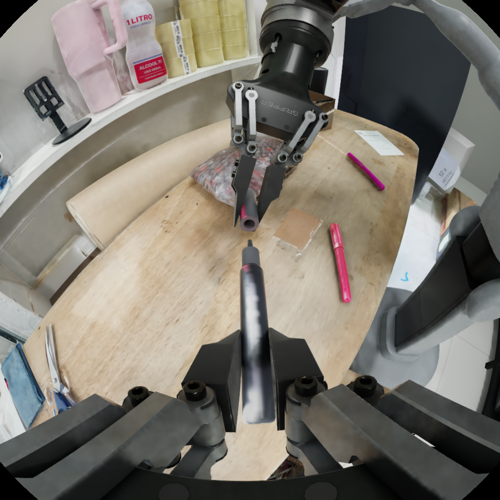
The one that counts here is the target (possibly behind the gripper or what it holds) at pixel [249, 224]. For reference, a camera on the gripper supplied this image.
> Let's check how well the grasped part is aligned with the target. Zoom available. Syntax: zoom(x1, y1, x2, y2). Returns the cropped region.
zoom(210, 180, 310, 280)
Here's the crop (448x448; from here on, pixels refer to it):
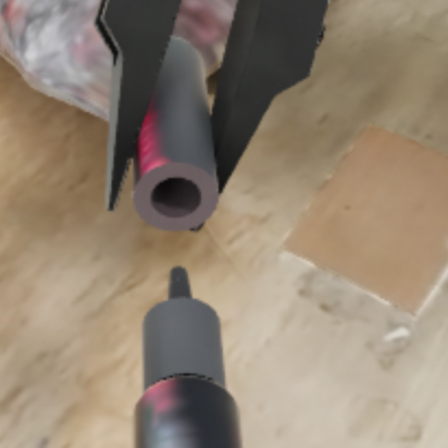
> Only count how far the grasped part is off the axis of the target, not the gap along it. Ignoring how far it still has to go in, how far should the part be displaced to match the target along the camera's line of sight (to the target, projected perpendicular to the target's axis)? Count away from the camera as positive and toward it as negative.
+4.5 mm
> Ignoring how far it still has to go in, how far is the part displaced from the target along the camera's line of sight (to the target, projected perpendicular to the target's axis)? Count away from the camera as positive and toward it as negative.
-4.5 mm
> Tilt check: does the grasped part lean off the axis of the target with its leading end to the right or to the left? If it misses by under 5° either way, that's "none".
none
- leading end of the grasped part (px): x=178, y=271
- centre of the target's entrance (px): x=176, y=197
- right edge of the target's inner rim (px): x=201, y=196
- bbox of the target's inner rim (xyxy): [150, 177, 201, 217]
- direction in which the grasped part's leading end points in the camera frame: [-0.03, -0.68, 0.73]
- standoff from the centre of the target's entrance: 25.1 mm
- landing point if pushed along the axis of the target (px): x=173, y=177
